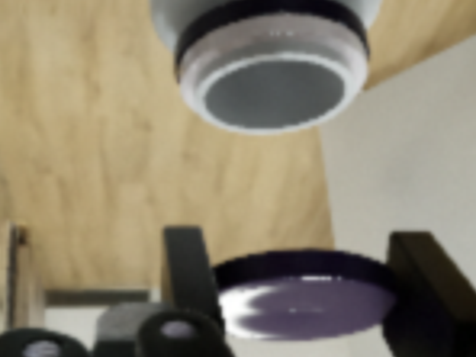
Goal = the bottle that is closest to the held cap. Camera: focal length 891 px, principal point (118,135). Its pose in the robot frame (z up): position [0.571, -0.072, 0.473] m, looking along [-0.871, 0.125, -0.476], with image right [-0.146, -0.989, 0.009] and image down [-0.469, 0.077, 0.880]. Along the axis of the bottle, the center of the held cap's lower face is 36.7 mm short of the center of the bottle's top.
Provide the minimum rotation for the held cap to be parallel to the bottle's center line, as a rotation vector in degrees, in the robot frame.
[1, -2, 0]

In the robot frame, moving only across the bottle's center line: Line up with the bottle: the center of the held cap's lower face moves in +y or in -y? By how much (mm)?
+y, 0.3 mm

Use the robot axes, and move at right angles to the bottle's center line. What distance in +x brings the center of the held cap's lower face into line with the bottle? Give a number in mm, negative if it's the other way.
8.1

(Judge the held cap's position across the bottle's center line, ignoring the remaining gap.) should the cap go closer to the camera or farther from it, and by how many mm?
closer to the camera, 8.1 mm

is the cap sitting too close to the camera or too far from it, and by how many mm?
too far from the camera, 8.1 mm

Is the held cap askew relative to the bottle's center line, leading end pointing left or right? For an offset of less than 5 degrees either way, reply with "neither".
neither

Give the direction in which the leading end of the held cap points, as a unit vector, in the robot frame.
[-0.03, -0.03, -1.00]

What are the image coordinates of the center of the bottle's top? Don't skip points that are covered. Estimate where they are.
(274,97)

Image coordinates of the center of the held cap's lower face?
(293,287)

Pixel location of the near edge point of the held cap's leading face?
(289,248)

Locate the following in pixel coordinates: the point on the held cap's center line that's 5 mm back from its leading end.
(295,312)

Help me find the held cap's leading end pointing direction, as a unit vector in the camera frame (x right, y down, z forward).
[0.02, -0.87, 0.50]

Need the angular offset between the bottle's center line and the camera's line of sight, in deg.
60 degrees

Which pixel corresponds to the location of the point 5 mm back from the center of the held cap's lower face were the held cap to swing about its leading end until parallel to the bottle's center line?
(296,312)

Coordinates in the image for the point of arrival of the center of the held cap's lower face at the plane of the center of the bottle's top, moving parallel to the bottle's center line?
(275,117)

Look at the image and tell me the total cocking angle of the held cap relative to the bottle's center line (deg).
2 degrees
